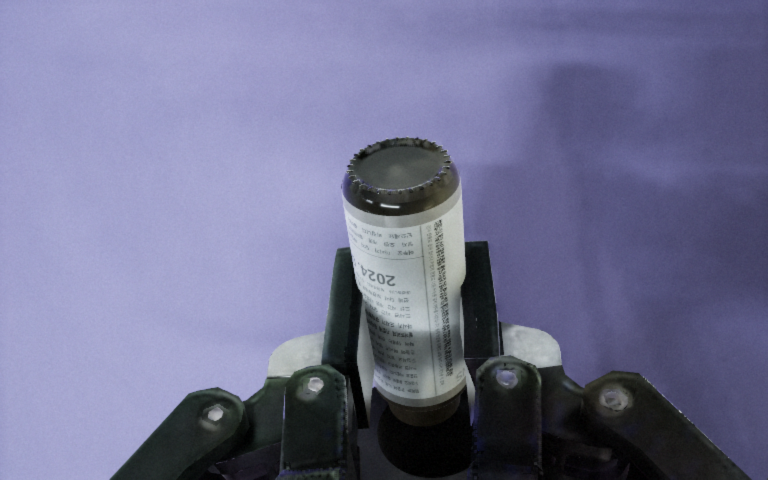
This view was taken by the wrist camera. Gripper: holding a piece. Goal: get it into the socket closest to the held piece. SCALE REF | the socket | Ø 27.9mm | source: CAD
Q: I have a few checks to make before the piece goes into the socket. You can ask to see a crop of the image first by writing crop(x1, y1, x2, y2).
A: crop(220, 10, 690, 480)
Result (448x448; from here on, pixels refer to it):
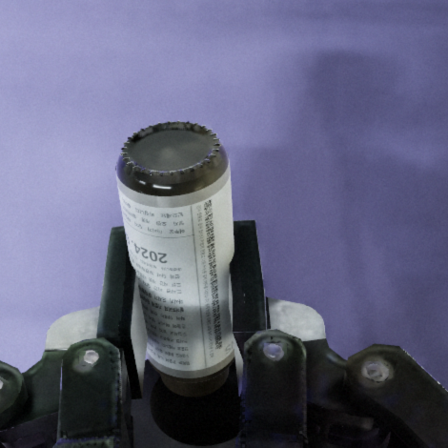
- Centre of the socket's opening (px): (204,398)
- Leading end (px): (194,369)
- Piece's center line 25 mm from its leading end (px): (187,301)
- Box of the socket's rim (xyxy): [149, 356, 259, 446]
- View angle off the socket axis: 38 degrees
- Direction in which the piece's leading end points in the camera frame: [0.10, 0.78, 0.61]
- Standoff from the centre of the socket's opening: 0.5 mm
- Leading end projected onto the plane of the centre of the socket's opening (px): (194,370)

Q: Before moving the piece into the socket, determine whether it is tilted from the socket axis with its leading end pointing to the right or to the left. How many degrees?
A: 1 degree left

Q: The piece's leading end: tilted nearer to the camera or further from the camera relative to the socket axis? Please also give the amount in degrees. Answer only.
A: 1 degree nearer

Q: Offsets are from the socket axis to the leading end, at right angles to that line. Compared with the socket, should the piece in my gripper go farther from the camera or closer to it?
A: It should go closer to the camera.

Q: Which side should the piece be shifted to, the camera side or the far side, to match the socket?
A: The camera side, 9.5 mm.
